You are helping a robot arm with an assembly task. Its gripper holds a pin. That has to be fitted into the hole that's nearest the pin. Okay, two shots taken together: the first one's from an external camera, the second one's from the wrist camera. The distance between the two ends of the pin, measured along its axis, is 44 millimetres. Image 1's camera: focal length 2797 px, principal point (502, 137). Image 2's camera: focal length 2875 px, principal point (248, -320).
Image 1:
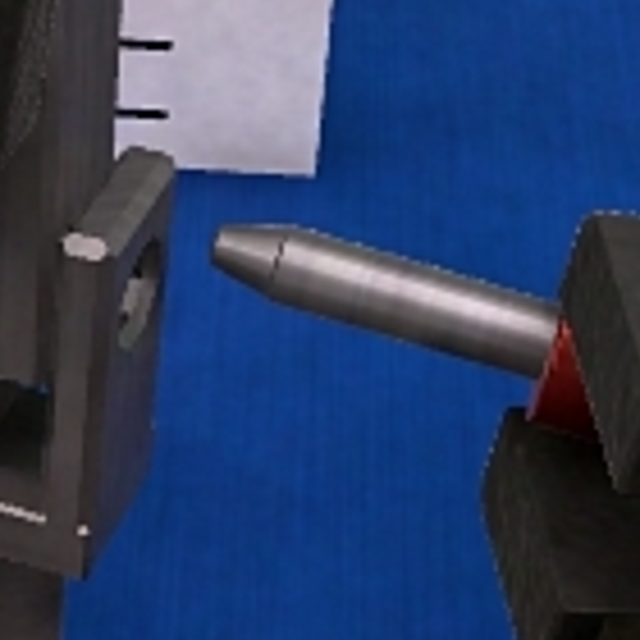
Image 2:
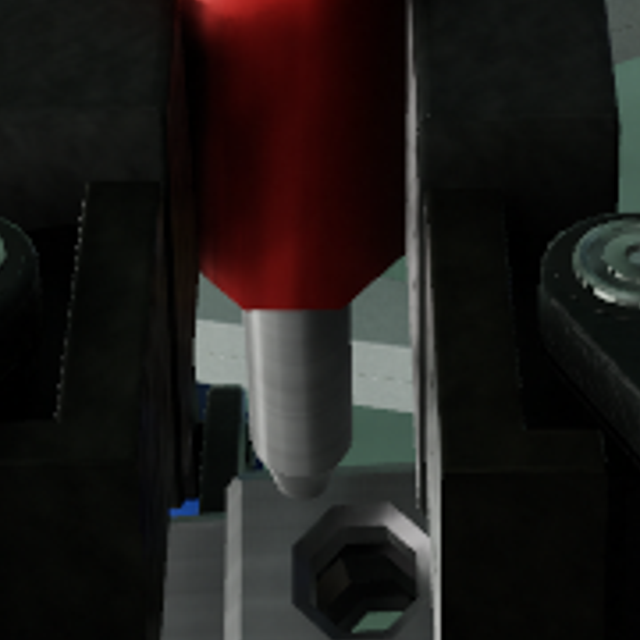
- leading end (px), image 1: (213, 243)
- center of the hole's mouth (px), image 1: (138, 291)
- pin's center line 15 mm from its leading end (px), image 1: (446, 312)
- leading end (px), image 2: (303, 478)
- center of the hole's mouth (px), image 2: (361, 571)
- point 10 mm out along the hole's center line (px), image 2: (335, 490)
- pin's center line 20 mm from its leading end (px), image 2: (294, 241)
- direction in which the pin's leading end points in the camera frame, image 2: [0.03, 0.72, 0.69]
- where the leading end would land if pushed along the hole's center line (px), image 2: (312, 505)
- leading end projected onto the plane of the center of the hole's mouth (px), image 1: (162, 229)
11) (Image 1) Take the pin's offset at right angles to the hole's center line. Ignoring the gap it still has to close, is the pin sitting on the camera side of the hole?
No
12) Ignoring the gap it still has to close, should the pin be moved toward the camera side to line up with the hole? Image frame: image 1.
Yes
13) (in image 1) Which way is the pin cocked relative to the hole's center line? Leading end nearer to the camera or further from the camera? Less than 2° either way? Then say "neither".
nearer
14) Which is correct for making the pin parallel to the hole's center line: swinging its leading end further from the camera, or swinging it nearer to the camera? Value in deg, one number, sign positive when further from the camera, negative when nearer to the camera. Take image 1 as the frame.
10.0
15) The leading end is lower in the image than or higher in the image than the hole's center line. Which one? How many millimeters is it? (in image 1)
4.1 mm higher
